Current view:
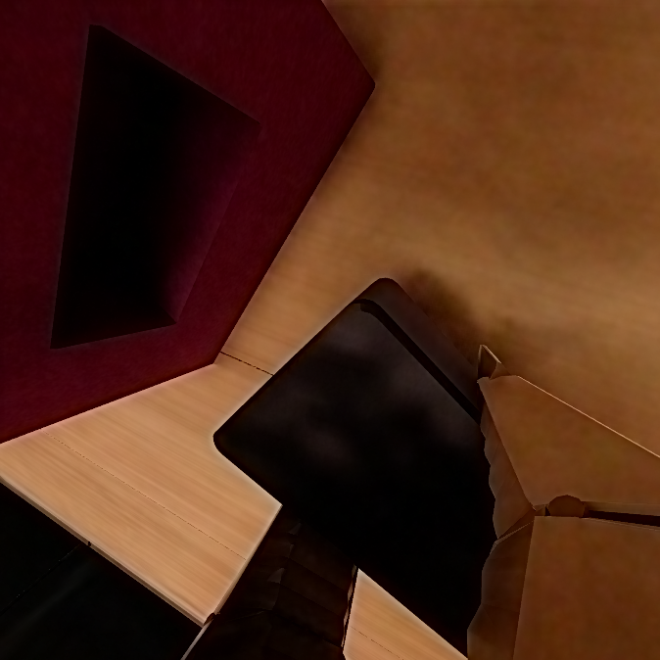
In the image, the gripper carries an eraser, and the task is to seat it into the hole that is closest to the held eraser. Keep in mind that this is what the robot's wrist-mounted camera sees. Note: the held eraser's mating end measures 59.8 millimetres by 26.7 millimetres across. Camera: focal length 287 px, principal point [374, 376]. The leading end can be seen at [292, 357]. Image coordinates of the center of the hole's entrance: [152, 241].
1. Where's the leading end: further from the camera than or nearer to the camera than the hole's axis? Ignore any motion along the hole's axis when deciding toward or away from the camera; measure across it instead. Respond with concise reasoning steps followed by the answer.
Leading end at [292, 357], hole at [152, 241]
Gap along the axis ≈ 39.4 mm
Pushed straight in, it lands at [181, 241]
Its miss has a component of 17.2 px further from the camera
Scale that way ≈ 3.37 px/mm
Offset = 17.2 / 3.37 = 5.1 mm
Answer: further
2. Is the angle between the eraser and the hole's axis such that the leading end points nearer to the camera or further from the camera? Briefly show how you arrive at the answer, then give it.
If it were straight, the eraser would be seen about 78° from end-on
It's seen about 89° from end-on
Its tail end leans 89 - 78 = 11° further from the camera, so its leading end points nearer to the camera
Answer: nearer
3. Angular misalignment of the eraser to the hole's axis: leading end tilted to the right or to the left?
left
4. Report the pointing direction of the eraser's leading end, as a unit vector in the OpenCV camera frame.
[-0.68, -0.70, -0.23]
